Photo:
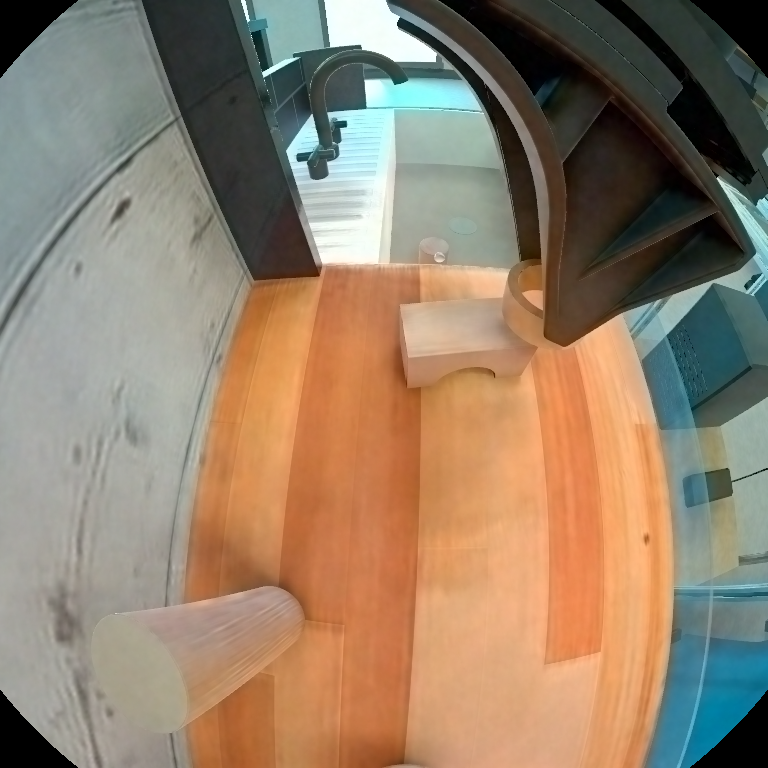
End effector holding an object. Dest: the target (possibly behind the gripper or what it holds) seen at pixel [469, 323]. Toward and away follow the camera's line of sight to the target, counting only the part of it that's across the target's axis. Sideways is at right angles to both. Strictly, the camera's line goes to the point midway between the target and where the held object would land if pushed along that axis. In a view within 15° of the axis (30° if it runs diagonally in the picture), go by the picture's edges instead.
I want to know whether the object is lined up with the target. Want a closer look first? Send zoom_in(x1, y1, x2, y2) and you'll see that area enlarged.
zoom_in(290, 30, 760, 500)
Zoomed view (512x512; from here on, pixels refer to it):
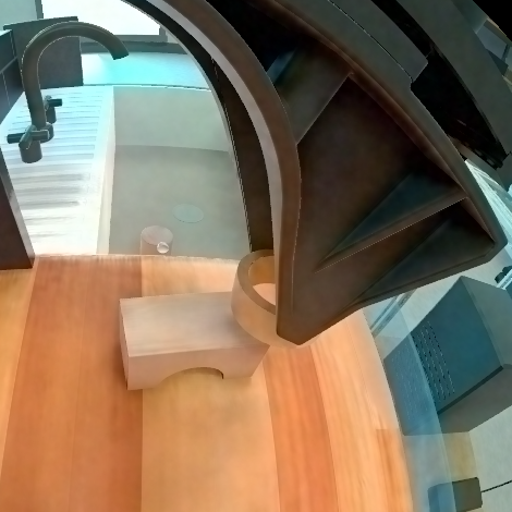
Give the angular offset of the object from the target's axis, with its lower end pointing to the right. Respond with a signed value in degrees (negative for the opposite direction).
5.4
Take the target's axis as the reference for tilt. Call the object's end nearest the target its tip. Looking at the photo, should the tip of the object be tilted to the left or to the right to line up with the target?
To the left.
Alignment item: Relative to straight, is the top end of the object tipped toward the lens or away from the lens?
The top end is tipped 3.5° away from the lens.
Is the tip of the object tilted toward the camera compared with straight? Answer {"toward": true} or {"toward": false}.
{"toward": true}
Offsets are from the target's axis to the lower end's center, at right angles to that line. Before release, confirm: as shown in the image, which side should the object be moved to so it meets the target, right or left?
Left
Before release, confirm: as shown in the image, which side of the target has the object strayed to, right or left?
Right
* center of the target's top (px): [195, 319]
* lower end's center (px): [278, 309]
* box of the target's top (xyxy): [118, 289, 272, 357]
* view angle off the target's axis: 38.5°
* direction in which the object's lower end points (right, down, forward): [0.10, 0.53, 0.84]
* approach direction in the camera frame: [0.05, 0.45, 0.89]
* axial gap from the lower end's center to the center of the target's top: 11.7 mm
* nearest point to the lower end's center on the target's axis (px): [200, 301]
